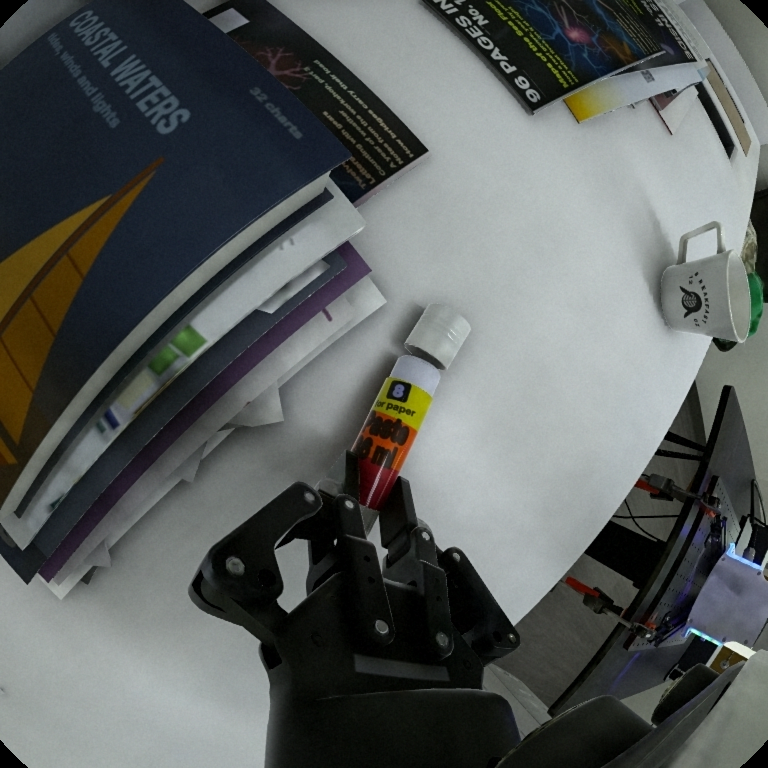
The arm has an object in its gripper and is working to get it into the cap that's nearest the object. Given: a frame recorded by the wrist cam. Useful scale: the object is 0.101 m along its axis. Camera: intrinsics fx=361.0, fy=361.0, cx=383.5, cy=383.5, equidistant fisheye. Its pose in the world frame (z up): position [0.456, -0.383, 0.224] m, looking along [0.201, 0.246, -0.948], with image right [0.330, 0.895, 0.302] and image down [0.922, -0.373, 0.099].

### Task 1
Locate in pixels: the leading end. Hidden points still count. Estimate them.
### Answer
(420, 365)

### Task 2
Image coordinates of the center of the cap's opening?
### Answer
(425, 357)

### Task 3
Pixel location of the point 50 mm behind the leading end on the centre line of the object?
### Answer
(383, 444)

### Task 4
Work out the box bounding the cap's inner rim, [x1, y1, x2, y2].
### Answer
[405, 344, 445, 370]

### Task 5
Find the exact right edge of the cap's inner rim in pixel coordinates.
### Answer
(445, 369)

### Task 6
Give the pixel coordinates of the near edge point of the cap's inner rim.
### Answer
(427, 353)

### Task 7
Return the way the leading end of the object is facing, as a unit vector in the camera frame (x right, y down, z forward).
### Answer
[0.43, -0.88, 0.22]

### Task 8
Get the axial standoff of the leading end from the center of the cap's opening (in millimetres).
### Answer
5.3 mm

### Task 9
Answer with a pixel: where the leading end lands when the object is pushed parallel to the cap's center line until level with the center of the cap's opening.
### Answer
(425, 357)

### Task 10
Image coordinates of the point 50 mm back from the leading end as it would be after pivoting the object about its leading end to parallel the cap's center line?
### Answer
(374, 439)

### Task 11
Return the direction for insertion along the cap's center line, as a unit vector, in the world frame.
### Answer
[-0.59, 0.81, 0.00]

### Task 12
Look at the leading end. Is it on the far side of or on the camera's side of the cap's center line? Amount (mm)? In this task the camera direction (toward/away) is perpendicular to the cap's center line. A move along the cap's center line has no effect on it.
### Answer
Can't tell exactly from this view: probably between 3.0 mm to the camera's side and 10.0 mm to the far side. A closer look or another angle would help.

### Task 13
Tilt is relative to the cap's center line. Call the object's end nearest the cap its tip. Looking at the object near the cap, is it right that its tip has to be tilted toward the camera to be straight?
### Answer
Yes

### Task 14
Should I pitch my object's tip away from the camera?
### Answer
No.

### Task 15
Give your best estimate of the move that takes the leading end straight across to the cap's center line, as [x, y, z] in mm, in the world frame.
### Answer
[-0.3, -0.2, 0.3]

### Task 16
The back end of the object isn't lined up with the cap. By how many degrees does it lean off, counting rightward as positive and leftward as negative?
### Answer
+6°

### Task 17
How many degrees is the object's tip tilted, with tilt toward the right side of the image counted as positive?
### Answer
-6°
